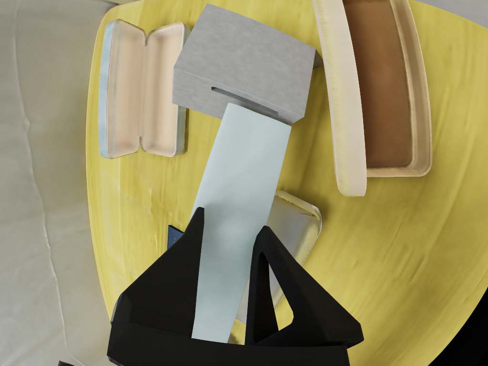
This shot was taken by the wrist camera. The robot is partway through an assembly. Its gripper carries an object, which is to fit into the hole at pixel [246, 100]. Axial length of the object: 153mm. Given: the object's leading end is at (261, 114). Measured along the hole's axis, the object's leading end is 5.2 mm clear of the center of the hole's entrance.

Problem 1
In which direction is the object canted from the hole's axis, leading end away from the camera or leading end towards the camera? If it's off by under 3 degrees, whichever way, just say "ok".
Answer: towards
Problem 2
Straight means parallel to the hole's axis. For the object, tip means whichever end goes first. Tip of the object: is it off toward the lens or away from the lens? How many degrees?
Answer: Toward the lens, 4.0°
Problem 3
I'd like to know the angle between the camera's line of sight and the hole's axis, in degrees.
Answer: 62.3 degrees
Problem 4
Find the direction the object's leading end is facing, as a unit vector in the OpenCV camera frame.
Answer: [0.27, -0.96, 0.08]
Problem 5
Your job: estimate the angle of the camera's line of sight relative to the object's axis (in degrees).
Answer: 68.6 degrees
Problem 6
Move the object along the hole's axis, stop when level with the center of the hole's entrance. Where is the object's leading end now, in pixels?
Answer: (263, 107)
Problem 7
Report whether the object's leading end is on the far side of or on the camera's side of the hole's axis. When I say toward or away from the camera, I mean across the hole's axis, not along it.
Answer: far side
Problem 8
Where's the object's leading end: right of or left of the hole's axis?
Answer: right
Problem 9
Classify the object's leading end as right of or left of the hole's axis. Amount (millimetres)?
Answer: right, 11 mm
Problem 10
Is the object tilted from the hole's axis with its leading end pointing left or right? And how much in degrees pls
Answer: right, 1.0 degrees
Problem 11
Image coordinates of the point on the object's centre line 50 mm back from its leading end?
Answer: (238, 196)
